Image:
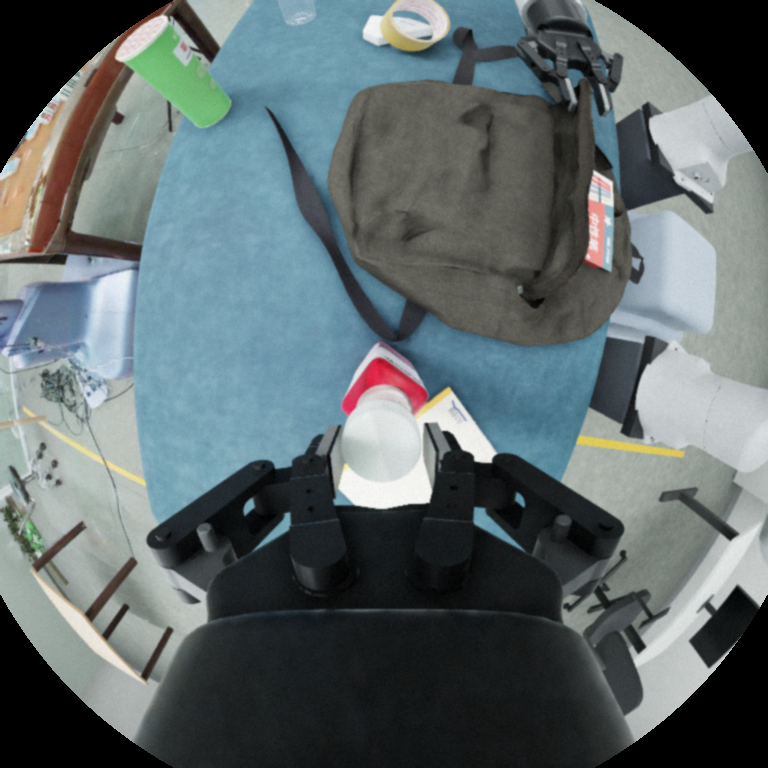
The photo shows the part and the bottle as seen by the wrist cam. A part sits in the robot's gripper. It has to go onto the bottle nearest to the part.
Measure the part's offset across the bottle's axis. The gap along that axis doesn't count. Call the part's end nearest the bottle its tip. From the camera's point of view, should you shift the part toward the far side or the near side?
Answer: The far side
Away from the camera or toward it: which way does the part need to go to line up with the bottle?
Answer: away
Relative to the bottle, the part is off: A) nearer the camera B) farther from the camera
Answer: A
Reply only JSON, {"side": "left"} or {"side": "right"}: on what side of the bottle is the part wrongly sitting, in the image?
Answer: {"side": "left"}
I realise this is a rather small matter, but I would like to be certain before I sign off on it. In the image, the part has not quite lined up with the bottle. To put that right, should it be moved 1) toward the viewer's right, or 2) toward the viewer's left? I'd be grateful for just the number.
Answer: 1
